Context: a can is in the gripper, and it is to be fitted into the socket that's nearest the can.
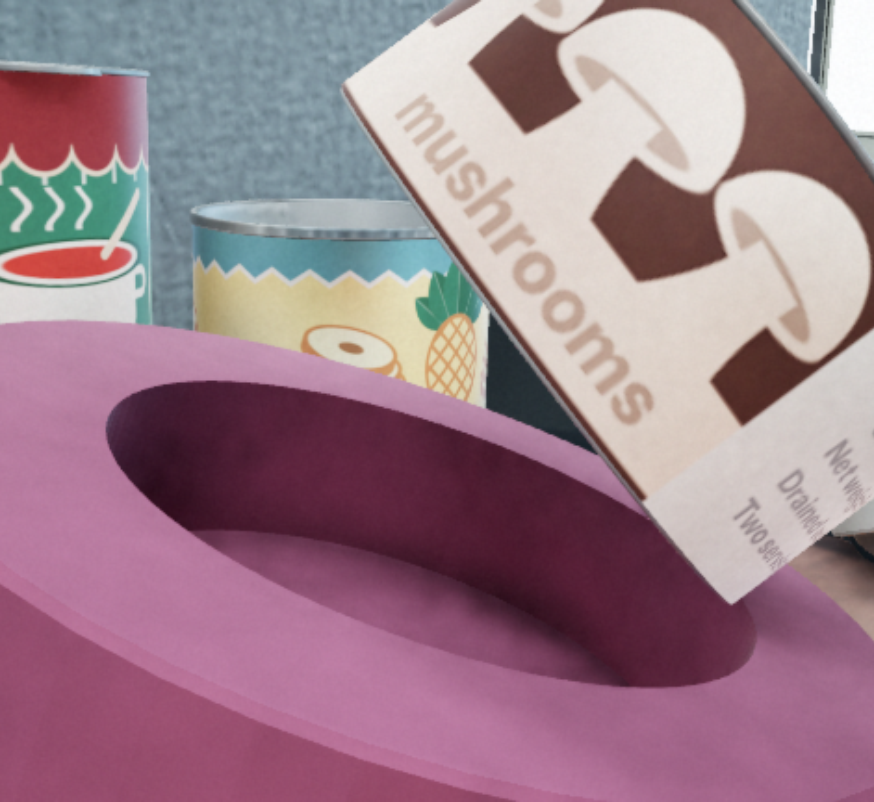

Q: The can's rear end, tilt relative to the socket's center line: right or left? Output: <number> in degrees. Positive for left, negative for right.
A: -31
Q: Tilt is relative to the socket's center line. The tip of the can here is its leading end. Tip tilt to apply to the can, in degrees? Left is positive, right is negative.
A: -31°
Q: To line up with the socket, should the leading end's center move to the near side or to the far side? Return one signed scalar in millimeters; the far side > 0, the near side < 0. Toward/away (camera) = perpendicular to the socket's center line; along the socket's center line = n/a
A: -4.6
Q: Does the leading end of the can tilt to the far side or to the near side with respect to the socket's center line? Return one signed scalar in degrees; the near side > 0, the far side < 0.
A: +7
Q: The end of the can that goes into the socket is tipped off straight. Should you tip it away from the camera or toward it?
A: away
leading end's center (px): (538, 353)
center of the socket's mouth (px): (453, 513)
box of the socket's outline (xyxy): [105, 380, 756, 687]
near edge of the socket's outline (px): (400, 637)
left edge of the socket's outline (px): (130, 394)
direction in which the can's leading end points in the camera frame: [-0.79, 0.61, -0.03]
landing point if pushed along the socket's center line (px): (478, 508)
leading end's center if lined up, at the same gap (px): (515, 352)
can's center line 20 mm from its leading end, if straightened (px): (608, 174)
